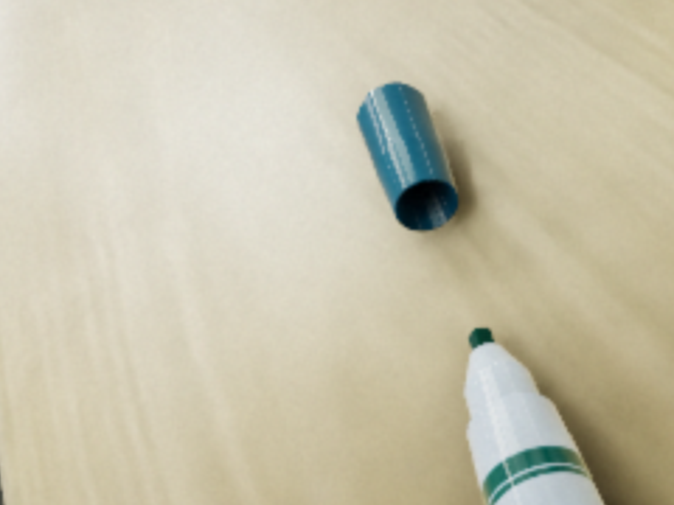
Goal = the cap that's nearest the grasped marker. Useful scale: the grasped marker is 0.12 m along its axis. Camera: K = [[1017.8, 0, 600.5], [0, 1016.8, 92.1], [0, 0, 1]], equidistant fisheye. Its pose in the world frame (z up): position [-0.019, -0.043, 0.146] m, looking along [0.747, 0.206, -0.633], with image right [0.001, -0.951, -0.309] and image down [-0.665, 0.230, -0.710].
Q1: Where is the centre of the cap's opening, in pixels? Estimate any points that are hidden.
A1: (426, 205)
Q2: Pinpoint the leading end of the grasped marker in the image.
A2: (475, 331)
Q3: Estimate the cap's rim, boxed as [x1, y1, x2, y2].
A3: [396, 180, 456, 230]
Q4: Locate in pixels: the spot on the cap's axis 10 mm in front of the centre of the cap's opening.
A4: (438, 236)
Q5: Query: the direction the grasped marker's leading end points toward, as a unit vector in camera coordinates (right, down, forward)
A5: [-0.33, -0.49, 0.81]
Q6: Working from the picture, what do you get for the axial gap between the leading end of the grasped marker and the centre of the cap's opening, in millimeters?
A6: 33.8 mm
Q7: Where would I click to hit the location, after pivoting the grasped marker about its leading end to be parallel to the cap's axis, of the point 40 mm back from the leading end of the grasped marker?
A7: (546, 501)
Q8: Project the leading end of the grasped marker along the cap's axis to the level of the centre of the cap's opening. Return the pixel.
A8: (432, 219)
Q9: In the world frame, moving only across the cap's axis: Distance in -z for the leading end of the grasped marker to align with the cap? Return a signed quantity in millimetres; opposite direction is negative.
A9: -4.0
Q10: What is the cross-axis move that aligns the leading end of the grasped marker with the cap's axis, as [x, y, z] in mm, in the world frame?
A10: [0.3, -0.6, 4.0]
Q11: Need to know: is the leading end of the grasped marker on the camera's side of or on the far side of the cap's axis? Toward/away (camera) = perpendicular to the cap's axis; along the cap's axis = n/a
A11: far side
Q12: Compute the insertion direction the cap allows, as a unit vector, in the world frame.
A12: [0.92, 0.38, -0.01]
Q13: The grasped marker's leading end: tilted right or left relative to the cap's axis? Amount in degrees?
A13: right, 1°
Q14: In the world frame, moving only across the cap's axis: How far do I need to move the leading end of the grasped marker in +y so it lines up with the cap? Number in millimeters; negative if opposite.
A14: -0.6
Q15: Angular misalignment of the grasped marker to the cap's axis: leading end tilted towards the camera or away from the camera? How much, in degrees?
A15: away, 3°
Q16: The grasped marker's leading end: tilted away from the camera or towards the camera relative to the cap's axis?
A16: away
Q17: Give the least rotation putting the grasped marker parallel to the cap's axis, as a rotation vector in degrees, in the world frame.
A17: [1, -3, 1]
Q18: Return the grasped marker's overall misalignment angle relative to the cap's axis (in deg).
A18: 3°
